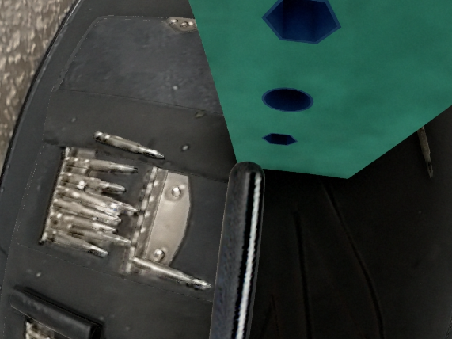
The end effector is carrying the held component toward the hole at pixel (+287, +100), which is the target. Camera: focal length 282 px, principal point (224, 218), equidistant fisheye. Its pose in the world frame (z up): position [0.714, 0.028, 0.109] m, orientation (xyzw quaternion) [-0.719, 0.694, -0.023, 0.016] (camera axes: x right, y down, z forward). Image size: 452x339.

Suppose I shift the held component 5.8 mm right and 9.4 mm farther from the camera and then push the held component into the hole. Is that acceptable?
No. Tilt the held component's tail end 5 degrees closer to the camera, pivoting on its leading end. Then make that move, and push it straight in.

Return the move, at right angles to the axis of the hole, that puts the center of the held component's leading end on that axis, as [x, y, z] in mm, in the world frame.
[-0.6, -7.0, -8.5]

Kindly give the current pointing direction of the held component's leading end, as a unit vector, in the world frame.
[0.99, -0.07, 0.09]

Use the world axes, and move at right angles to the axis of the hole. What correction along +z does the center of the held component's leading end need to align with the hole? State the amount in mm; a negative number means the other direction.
-8.5
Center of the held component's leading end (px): (248, 160)
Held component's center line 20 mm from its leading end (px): (235, 291)
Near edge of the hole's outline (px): (289, 89)
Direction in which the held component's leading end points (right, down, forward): [0.10, -0.99, -0.04]
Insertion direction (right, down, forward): [0.12, -0.99, 0.06]
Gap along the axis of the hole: 15.8 mm
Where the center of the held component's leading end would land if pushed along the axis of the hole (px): (257, 72)
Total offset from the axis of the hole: 11.0 mm
